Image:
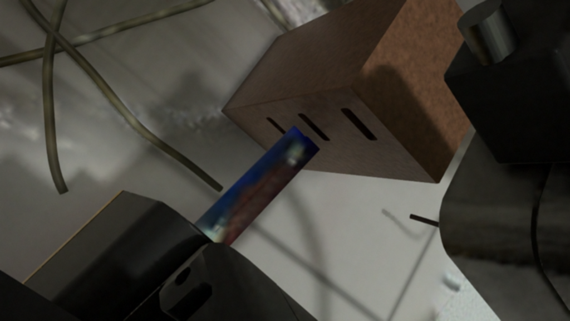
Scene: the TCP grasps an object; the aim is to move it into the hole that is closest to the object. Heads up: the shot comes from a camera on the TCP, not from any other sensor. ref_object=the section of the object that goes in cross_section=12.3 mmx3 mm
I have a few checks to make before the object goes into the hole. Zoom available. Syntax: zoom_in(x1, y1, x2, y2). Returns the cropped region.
zoom_in(170, 60, 370, 260)
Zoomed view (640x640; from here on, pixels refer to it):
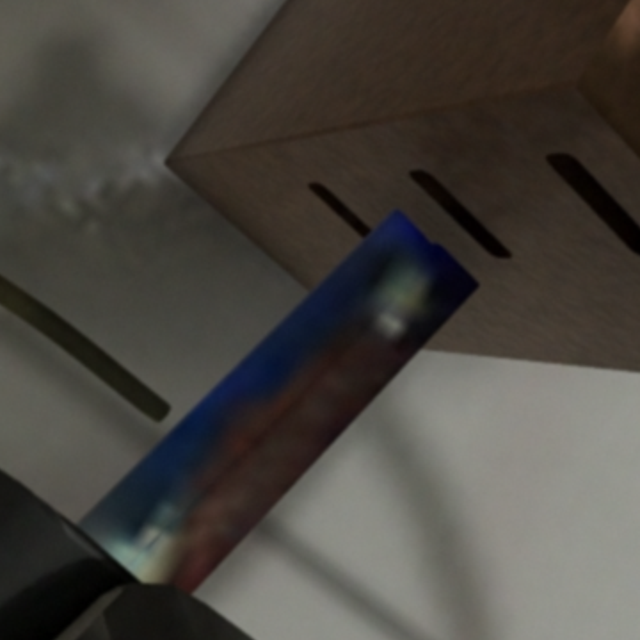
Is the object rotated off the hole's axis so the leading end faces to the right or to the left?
right
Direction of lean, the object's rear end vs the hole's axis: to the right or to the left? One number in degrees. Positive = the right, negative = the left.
-10
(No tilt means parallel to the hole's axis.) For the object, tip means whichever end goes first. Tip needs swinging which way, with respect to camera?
Away from the camera.
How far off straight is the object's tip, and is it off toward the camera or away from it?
11°, toward the camera
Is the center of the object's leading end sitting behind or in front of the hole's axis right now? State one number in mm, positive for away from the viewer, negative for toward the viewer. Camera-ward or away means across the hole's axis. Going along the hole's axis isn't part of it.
2
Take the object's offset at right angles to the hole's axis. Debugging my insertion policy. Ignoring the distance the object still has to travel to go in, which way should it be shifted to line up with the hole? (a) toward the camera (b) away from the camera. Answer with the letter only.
a
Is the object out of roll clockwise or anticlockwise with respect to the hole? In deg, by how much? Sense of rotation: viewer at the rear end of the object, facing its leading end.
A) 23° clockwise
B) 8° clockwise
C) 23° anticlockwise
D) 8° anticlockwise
D
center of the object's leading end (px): (440, 244)
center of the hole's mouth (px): (461, 215)
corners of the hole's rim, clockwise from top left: (404, 171), (425, 168), (516, 258), (493, 258)
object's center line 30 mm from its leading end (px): (218, 473)
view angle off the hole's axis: 68°
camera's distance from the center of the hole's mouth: 12.3 cm
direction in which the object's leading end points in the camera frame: [0.69, -0.72, 0.08]
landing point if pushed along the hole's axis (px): (455, 221)
